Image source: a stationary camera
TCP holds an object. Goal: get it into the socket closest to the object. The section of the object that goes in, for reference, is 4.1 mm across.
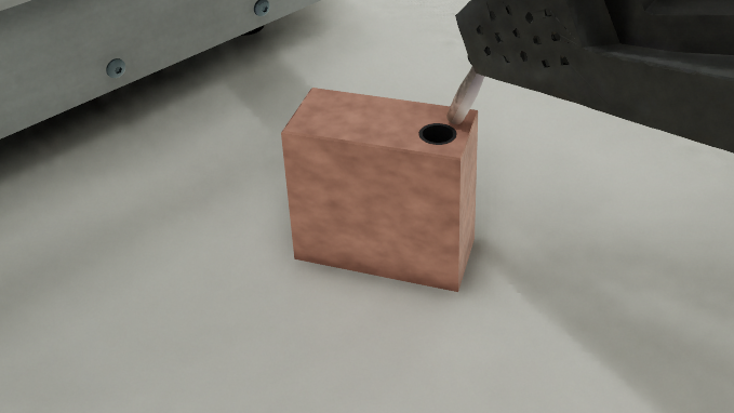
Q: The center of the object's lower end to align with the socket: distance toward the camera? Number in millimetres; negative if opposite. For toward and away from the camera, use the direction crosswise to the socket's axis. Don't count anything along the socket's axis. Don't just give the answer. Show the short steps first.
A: Lower end at (453, 121), socket at (437, 133)
Gap along the axis ≈ 0.8 mm
Pushed straight in, it lands at (453, 124)
Its miss has a component of 9.9 px away from the camera
Scale that way ≈ 2.81 px/mm
Offset = 9.9 / 2.81 = 3.5 mm
Answer: 3.5

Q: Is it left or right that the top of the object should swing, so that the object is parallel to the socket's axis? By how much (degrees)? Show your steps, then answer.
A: Lower end at (453, 121)
10 mm back along its center line: (470, 83)
If it were straight, that would be at (453, 79)
The difference has a component of 16.5 px right
At about 5.06 px/mm, that's 16.5 / 5.06 = 3.3 mm
Its top leans asin(3.3 / 10) = 19° that way, so its lower end points left
Answer: 19° left

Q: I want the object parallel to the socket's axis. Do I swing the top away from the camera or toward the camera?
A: away
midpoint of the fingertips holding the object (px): (484, 28)
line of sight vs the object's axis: 54°
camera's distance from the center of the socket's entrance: 17.7 cm
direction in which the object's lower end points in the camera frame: [-0.27, 0.79, 0.55]
